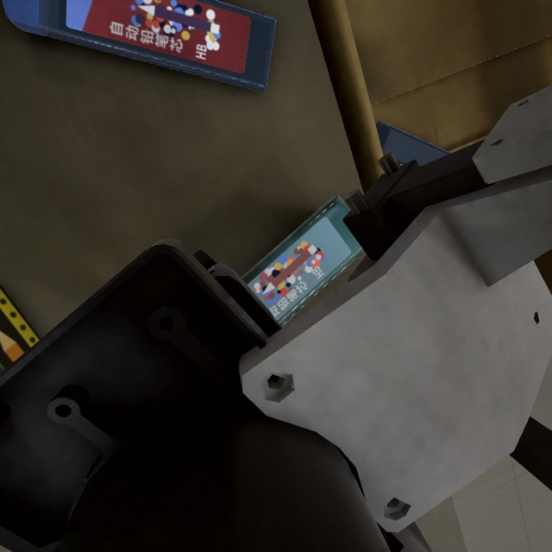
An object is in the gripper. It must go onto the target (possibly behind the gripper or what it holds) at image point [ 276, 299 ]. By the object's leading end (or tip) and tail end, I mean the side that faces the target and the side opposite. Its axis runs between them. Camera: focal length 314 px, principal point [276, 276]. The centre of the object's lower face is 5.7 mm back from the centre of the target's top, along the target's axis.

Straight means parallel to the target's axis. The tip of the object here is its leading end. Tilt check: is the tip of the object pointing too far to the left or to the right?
left

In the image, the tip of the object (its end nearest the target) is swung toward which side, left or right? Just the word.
left

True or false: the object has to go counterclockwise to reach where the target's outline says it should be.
True.

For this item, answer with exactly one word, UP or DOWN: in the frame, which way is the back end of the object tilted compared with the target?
UP

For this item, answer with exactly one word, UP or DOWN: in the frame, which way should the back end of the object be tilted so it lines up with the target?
DOWN

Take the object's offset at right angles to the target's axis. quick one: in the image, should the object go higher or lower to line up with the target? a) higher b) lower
b
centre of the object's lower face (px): [269, 290]
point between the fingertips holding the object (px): [221, 334]
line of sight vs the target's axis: 20°
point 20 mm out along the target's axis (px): [284, 311]
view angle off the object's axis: 18°
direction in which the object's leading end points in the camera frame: [-0.25, -0.16, 0.96]
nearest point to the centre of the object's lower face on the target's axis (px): [278, 302]
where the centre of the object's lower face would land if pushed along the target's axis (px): [267, 287]
